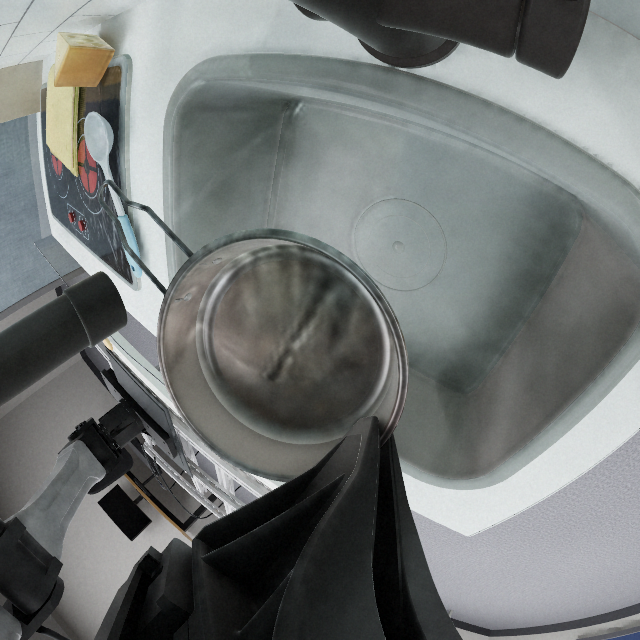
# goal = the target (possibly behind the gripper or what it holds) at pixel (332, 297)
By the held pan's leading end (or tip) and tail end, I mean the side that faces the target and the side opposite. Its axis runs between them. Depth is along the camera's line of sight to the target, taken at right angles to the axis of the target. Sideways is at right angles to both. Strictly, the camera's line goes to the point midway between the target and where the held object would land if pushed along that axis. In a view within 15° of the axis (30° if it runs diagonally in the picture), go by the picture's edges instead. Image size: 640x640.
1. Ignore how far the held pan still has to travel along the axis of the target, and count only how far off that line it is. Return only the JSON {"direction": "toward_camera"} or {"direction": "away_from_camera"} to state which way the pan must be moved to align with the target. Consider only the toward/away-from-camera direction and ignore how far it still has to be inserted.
{"direction": "toward_camera"}
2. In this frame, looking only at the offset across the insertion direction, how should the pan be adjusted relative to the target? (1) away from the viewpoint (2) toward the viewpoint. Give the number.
2
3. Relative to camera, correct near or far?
Near
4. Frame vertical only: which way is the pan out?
Toward the bottom
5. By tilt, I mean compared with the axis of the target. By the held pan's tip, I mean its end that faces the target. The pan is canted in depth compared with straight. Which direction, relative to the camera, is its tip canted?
Away from the camera
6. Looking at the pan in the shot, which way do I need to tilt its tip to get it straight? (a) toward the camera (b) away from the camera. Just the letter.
a
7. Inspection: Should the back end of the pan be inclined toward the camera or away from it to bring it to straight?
The back end should be inclined 25° away from the camera.
